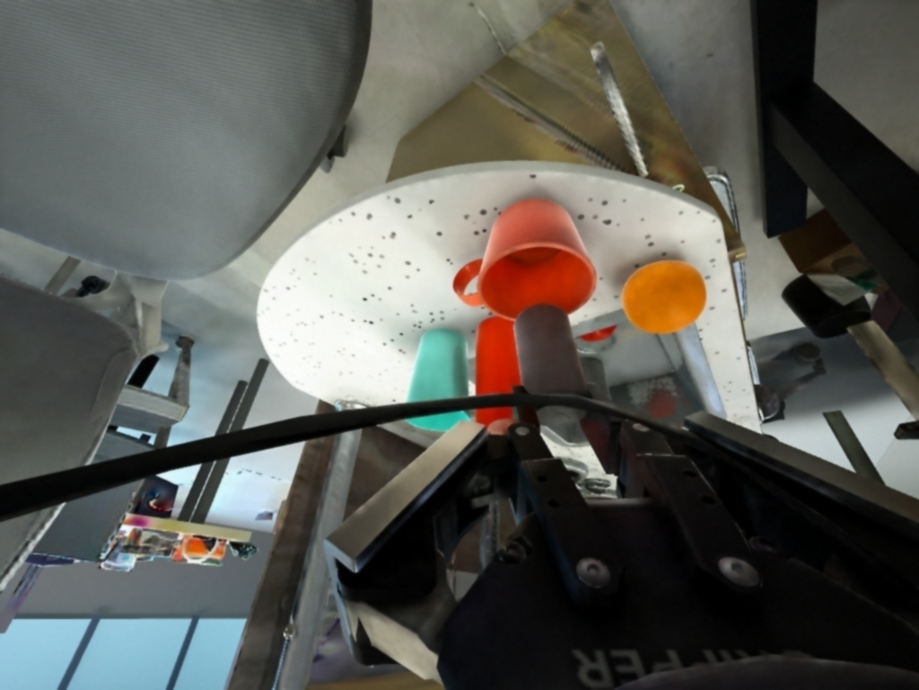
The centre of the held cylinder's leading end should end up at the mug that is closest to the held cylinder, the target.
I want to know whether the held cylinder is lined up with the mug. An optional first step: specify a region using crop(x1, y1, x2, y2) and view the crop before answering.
crop(430, 190, 680, 440)
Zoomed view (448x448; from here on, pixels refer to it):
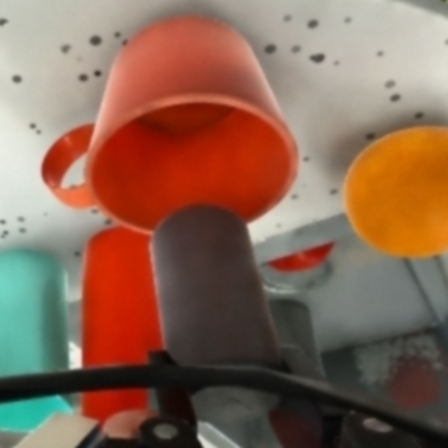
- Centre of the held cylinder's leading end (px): (196, 230)
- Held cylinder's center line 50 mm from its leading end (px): (228, 387)
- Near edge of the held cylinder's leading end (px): (194, 201)
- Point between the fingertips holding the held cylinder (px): (220, 376)
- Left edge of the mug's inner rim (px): (92, 185)
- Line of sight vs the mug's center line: 47.7°
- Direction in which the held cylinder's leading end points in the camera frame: [-0.02, -0.79, 0.61]
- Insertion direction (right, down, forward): [0.06, -0.83, 0.56]
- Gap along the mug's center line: 9.6 mm
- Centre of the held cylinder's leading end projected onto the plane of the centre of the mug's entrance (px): (194, 204)
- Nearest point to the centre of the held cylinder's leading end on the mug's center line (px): (190, 203)
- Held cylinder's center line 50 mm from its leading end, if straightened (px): (208, 393)

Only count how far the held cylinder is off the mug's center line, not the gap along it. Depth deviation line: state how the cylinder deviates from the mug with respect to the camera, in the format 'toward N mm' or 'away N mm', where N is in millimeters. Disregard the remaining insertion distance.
away 12.4 mm

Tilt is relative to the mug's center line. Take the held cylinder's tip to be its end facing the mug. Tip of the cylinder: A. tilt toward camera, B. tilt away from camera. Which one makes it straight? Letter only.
A

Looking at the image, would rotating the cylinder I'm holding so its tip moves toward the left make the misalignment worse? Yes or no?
Yes

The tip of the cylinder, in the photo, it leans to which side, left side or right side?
left

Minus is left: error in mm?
1.2 mm

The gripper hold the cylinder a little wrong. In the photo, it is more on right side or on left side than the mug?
Right side
